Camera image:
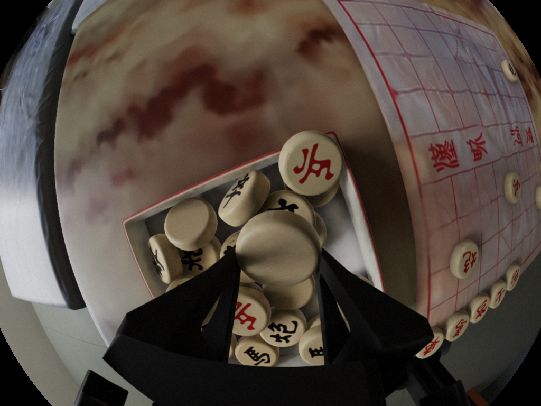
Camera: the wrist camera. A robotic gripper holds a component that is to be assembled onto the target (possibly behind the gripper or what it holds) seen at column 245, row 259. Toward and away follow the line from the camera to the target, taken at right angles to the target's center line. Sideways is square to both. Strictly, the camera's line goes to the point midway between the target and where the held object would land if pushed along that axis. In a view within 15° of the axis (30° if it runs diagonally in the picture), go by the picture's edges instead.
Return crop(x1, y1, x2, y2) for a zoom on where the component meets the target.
crop(180, 130, 380, 330)
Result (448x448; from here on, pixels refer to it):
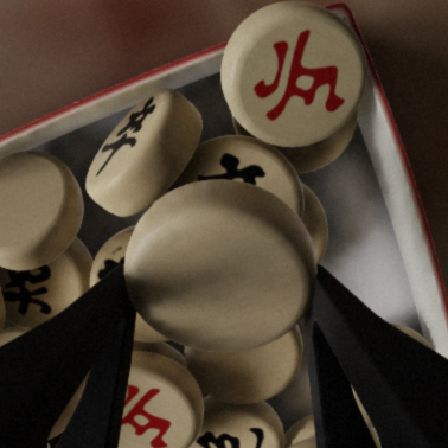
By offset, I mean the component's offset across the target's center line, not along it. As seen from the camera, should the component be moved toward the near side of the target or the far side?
far
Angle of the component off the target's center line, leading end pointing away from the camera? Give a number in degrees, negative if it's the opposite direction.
-23
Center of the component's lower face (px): [222, 252]
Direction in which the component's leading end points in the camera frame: [0.09, -0.44, 0.90]
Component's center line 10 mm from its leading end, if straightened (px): [221, 262]
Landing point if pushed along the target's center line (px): [225, 223]
